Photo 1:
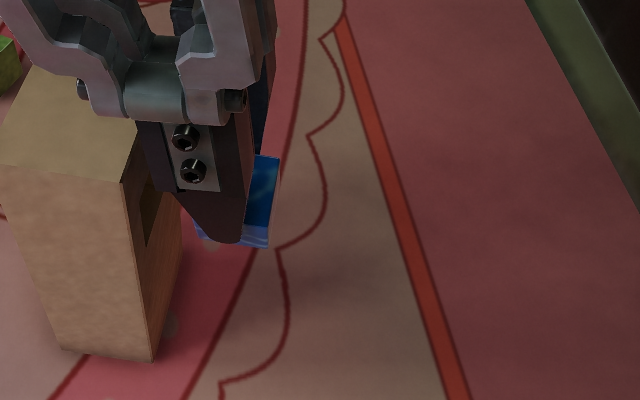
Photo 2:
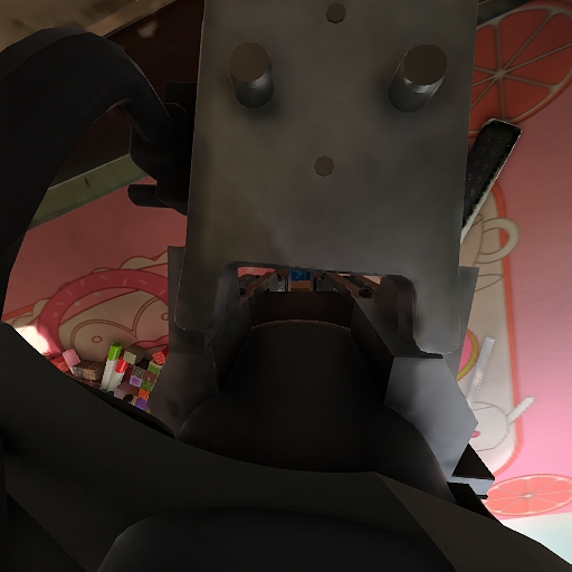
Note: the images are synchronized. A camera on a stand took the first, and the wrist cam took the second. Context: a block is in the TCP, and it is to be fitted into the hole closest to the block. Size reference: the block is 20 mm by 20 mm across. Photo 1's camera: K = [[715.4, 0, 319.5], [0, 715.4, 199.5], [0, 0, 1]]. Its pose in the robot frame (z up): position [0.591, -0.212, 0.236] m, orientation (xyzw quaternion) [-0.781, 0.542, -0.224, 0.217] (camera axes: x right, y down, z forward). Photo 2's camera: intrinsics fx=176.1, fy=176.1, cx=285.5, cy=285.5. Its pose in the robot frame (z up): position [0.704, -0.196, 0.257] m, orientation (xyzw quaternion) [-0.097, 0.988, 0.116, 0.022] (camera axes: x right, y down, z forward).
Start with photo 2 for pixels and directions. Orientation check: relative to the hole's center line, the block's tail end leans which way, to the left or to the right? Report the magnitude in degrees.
0°
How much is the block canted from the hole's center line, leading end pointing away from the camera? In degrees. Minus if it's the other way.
1
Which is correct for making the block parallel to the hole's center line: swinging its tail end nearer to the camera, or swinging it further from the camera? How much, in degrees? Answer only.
1° further
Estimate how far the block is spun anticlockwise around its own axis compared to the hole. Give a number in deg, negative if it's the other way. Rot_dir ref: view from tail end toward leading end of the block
16
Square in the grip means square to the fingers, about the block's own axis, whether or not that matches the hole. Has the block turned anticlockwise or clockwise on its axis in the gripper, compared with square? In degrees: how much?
17° anticlockwise
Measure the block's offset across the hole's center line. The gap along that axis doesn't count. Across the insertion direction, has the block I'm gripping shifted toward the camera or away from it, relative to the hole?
It has shifted toward the camera.
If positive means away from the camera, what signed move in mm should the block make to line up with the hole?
+4.4 mm
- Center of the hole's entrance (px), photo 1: [153, 193]
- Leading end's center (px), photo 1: [201, 193]
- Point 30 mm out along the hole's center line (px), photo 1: [260, 211]
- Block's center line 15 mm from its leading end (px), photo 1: [256, 202]
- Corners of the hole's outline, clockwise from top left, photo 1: [160, 137], [165, 186], [145, 248], [138, 202]
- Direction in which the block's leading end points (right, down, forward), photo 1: [-0.99, -0.15, -0.01]
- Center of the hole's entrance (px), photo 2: [299, 290]
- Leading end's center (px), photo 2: [299, 279]
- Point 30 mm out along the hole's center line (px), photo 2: [299, 262]
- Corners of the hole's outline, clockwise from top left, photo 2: [289, 288], [309, 288], [310, 293], [288, 293]
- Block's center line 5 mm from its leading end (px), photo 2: [299, 274]
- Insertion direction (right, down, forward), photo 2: [0.02, 0.97, 0.22]
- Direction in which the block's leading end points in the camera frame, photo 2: [0.01, 0.97, 0.24]
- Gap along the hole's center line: 13.6 mm
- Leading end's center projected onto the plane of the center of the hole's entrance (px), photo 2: [299, 291]
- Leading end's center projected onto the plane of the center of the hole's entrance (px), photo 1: [151, 185]
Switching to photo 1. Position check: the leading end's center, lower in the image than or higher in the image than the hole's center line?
Higher
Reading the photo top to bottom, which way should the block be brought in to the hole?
Toward the bottom
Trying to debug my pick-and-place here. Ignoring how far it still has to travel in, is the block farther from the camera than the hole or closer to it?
Closer
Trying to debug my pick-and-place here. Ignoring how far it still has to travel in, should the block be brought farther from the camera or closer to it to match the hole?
Farther
